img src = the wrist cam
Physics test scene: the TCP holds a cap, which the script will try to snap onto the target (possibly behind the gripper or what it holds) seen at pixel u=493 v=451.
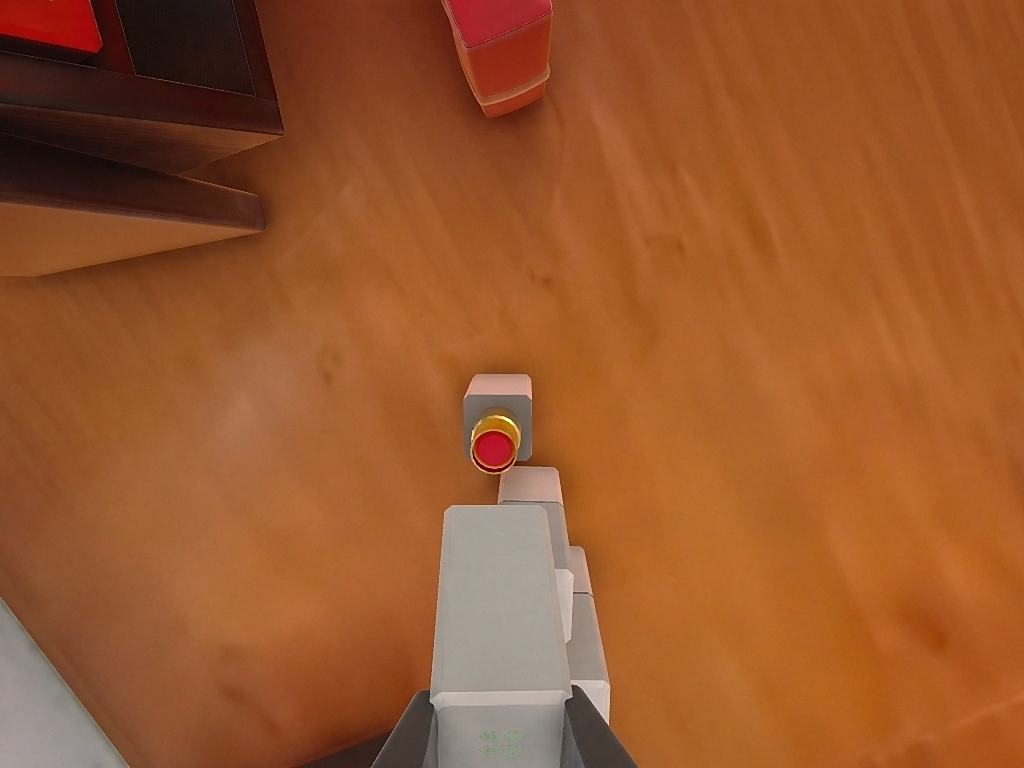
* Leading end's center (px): [494, 543]
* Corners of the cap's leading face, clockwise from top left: [444, 505], [547, 504], [541, 579], [445, 580]
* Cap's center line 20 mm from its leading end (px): [496, 618]
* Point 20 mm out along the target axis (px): [489, 477]
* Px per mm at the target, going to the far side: 3.5
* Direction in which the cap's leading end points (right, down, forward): [-0.04, -0.48, 0.88]
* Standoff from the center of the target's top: 40 mm
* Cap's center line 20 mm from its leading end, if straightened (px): [489, 593]
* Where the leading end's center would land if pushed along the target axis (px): [502, 477]
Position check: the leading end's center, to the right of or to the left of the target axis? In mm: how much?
3 mm right
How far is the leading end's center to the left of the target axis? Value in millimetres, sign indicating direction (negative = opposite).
-3
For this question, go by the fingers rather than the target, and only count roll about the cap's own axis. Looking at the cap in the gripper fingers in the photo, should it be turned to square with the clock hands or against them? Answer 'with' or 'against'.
against
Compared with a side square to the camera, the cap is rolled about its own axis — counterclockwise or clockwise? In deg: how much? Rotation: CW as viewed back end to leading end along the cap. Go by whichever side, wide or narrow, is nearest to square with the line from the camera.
3° clockwise
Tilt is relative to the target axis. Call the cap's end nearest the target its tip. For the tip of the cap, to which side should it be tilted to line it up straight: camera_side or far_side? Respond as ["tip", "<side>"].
["tip", "far_side"]
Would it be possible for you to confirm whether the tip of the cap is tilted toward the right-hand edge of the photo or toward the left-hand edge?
It is tilted toward the left-hand edge.
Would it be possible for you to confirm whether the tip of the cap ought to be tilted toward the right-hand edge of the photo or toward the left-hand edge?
It ought to be tilted toward the right-hand edge.
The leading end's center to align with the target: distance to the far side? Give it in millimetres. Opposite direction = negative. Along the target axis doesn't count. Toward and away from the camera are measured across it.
-7
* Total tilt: 17°
